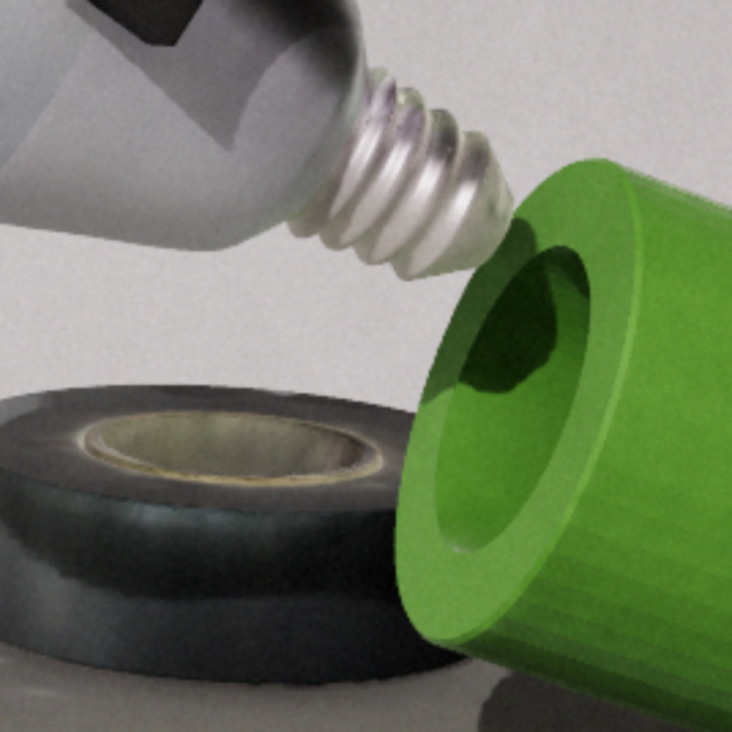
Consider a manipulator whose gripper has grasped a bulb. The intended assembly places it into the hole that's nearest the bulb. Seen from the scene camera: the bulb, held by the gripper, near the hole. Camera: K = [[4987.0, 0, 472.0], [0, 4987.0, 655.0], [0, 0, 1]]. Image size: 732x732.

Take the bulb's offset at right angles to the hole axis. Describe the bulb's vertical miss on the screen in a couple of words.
Too far up

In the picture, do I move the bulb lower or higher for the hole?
Move it lower in the picture.

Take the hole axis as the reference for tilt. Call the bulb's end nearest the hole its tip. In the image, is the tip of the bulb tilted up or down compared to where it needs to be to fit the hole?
down

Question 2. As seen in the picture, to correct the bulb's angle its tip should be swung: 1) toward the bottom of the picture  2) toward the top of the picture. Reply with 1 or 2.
2
